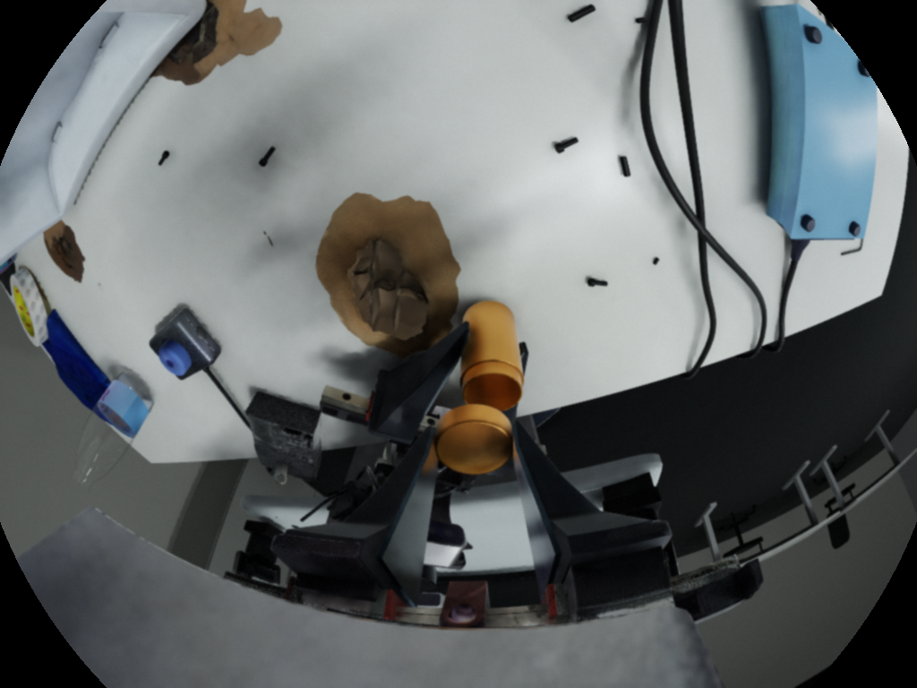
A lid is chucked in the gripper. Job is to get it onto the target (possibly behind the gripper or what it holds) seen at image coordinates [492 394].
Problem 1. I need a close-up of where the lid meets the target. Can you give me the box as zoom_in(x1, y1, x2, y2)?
zoom_in(360, 290, 550, 480)
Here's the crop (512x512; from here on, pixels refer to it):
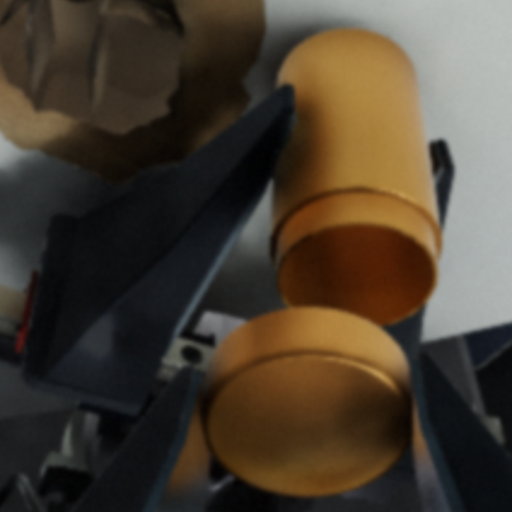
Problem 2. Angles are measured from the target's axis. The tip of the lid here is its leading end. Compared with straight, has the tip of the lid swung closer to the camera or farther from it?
farther
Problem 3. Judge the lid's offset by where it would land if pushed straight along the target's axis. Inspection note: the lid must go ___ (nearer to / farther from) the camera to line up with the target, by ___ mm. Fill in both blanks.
Farther from, 5.4 mm
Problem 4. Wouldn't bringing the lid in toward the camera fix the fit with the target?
No
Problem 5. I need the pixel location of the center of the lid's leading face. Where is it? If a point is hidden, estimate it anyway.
(308, 386)
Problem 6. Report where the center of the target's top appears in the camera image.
(357, 280)
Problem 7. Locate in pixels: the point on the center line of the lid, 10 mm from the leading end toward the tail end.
(308, 430)
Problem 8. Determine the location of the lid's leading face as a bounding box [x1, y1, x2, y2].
[205, 306, 410, 455]
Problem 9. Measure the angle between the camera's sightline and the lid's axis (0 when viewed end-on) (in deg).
43
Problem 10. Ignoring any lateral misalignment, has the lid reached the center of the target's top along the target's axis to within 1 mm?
no
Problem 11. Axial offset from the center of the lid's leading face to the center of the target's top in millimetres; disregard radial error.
27.7 mm
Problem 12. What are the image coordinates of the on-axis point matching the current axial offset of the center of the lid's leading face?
(362, 403)
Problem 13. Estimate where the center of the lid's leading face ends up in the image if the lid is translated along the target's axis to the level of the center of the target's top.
(309, 261)
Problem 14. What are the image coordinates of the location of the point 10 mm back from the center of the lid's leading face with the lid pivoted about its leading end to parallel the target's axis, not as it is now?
(307, 438)
